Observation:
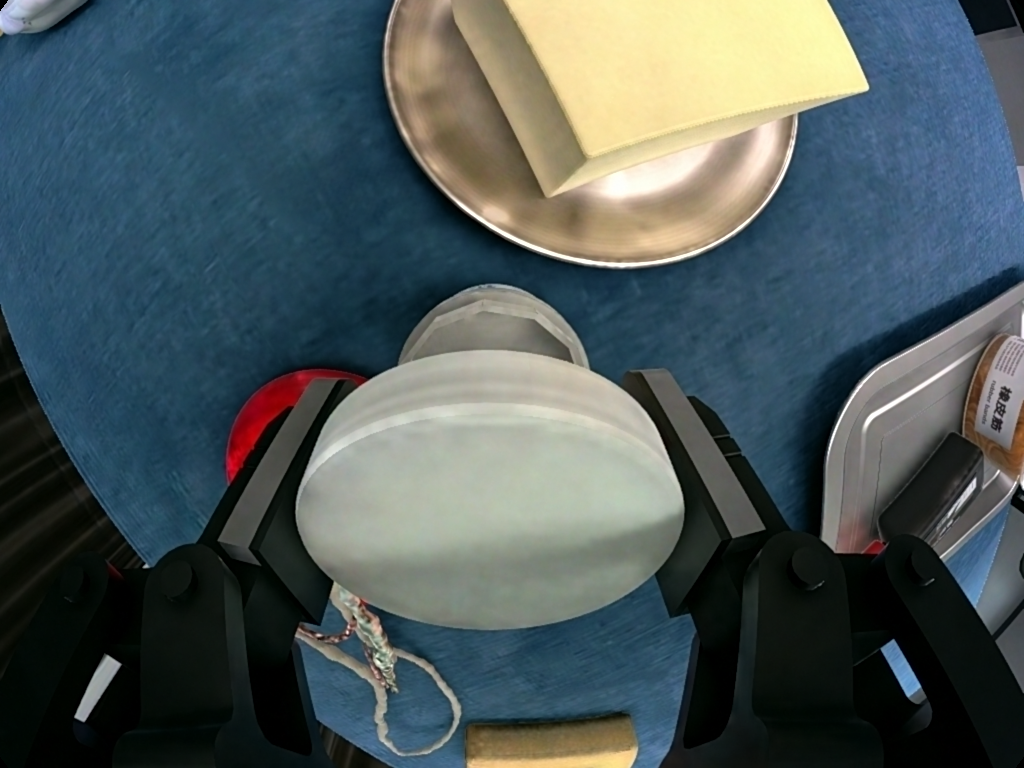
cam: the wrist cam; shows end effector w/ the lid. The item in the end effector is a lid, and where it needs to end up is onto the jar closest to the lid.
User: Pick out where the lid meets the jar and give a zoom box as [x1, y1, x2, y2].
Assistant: [50, 138, 680, 768]
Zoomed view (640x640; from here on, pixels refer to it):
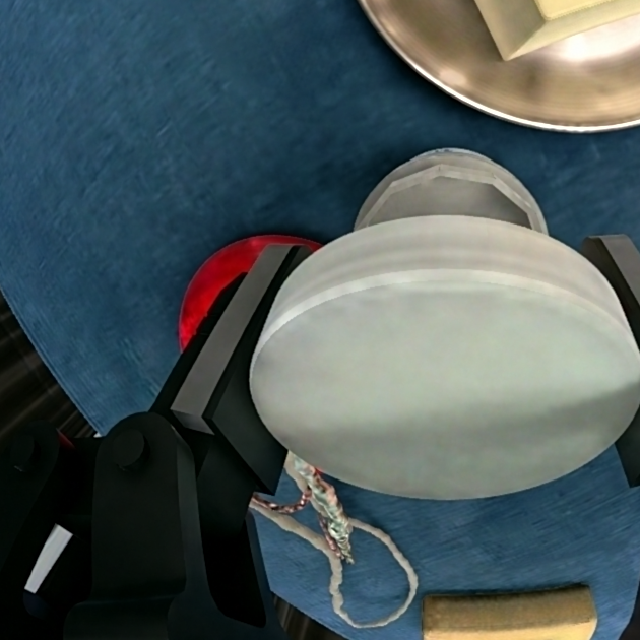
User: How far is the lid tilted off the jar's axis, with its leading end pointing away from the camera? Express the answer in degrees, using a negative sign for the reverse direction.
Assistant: -19
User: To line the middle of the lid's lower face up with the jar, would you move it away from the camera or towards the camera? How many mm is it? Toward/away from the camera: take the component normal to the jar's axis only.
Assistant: towards, 0.3 mm
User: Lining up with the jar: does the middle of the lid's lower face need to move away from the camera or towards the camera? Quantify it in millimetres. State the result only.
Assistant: towards, 0.3 mm
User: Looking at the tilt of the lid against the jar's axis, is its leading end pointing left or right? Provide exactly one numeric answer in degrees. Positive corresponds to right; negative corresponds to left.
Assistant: -1
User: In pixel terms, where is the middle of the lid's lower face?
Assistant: (446,366)
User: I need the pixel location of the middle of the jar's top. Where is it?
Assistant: (449,271)
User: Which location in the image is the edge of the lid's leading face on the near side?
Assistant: (450,213)
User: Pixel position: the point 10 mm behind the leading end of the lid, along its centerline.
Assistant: (447,425)
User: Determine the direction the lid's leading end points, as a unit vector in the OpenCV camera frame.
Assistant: [-0.04, -0.60, 0.80]
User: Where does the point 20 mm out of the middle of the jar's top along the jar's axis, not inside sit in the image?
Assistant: (448,310)
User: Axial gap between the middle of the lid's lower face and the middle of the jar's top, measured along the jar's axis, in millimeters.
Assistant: 38.4 mm
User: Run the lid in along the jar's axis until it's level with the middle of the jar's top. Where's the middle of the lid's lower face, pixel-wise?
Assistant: (448,272)
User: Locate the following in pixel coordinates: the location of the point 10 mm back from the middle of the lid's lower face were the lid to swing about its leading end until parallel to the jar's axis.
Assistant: (446,409)
